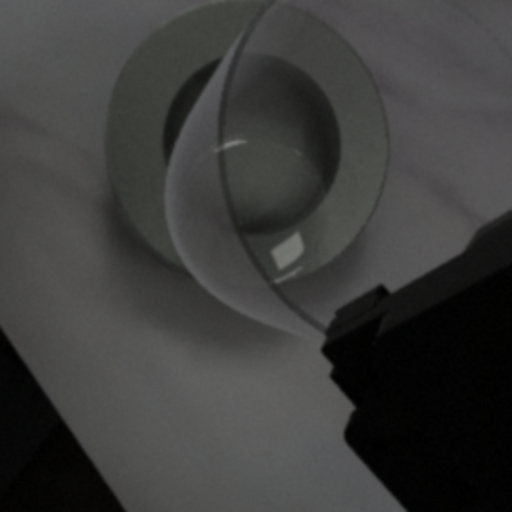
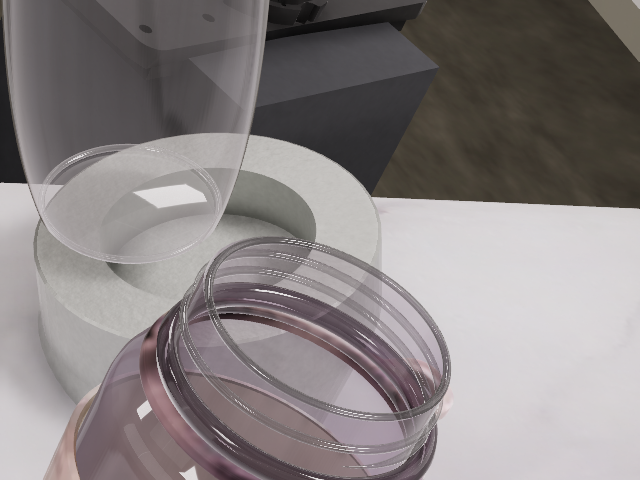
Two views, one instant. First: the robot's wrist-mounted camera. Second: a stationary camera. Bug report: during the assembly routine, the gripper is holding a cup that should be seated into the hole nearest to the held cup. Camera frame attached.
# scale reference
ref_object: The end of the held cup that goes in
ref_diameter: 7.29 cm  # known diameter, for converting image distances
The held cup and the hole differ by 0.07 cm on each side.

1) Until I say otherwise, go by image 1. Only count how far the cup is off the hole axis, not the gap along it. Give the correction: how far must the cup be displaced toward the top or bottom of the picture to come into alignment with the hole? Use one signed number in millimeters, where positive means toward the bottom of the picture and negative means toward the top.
-27 mm

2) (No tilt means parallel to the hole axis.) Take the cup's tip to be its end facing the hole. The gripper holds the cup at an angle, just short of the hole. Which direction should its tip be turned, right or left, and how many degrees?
Right, 2 degrees

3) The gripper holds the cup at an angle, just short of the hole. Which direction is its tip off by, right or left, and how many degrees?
Left, 2 degrees

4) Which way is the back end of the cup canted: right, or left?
It's canted right.

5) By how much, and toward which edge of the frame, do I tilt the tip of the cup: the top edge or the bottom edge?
6° toward the top edge

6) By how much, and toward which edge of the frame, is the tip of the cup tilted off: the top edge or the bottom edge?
6° toward the bottom edge

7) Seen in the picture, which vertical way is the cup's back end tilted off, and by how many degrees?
Up, 6°

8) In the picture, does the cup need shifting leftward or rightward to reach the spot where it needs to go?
It needs shifting rightward.
